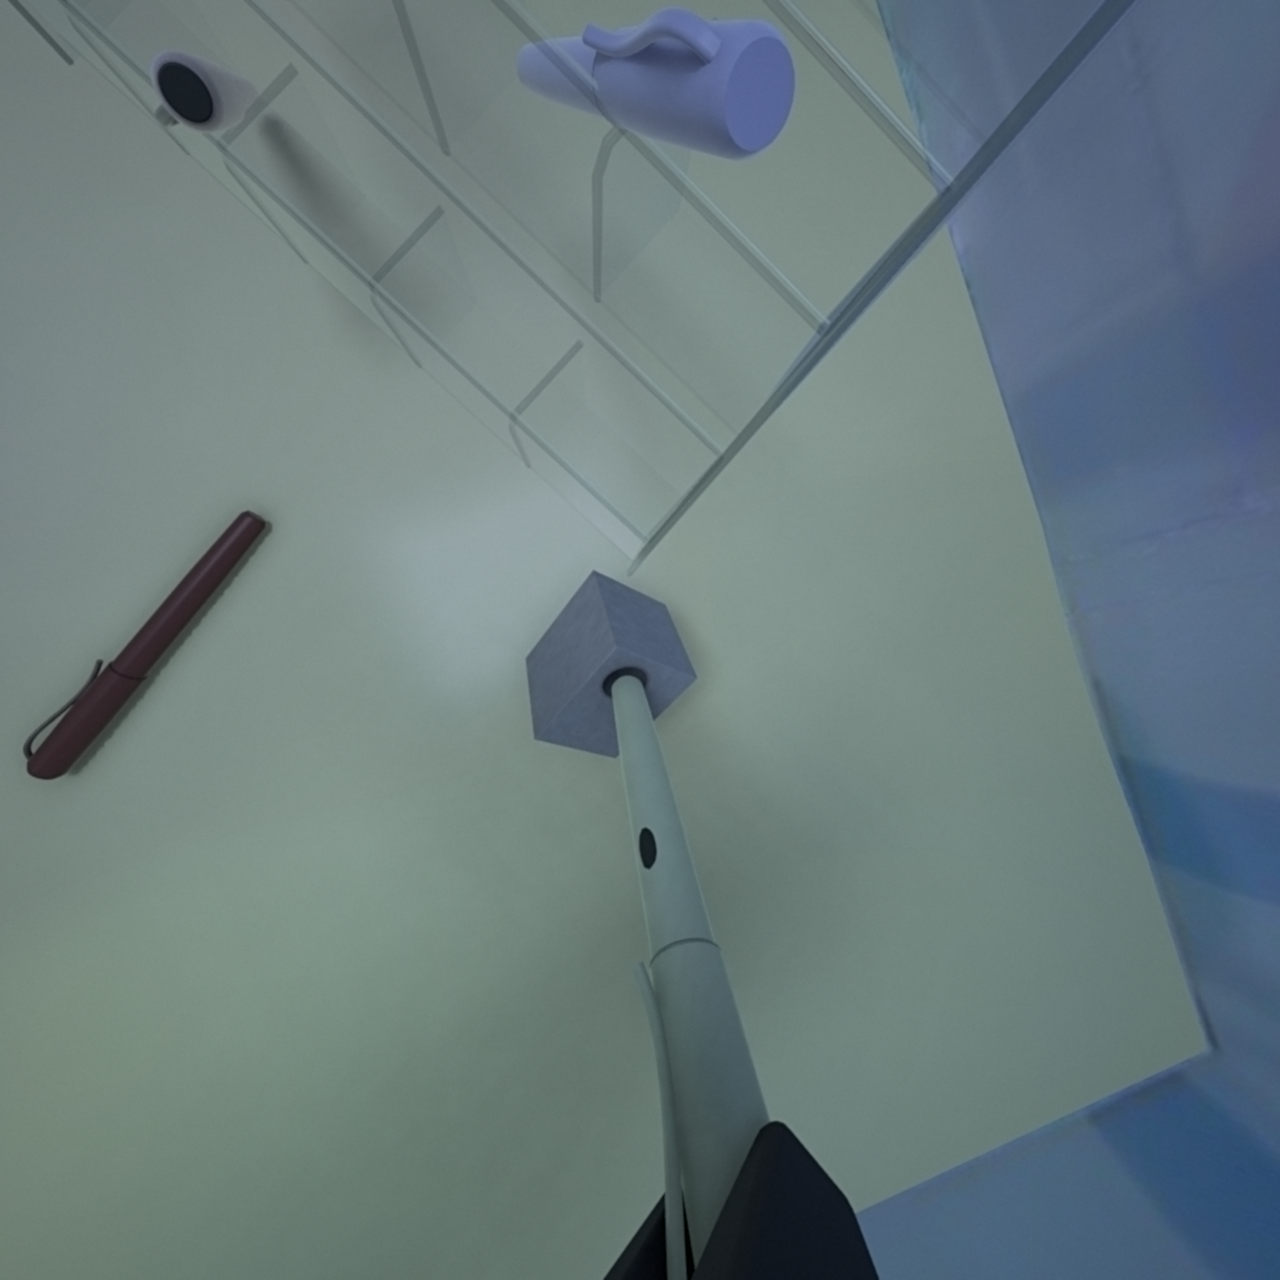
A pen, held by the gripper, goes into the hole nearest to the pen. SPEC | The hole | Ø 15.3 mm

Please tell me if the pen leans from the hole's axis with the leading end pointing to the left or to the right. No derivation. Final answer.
right
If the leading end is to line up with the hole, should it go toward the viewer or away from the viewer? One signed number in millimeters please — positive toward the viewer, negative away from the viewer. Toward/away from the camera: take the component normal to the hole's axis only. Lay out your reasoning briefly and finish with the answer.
Leading end at x=626, y=685, hole at x=625, y=683
Gap along the axis ≈ 2.7 mm
Pushed straight in, it lands at x=624, y=679
Its miss has a component of 4.1 px toward the viewer
Scale that way ≈ 1.98 px/mm
Offset = 4.1 / 1.98 = 2.1 mm
=> -2.1
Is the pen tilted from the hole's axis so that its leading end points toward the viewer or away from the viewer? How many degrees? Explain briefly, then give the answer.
If it were straight, the pen would be seen about 50° from end-on
It's seen about 37° from end-on
Its tail end leans 50 - 37 = 13° toward the viewer, so its leading end points away from the viewer
=> away, 13 deg
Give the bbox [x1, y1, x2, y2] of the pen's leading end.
[612, 673, 640, 696]
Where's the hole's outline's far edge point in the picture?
x=629, y=697
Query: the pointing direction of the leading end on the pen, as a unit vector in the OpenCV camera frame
[-0.15, -0.51, 0.85]
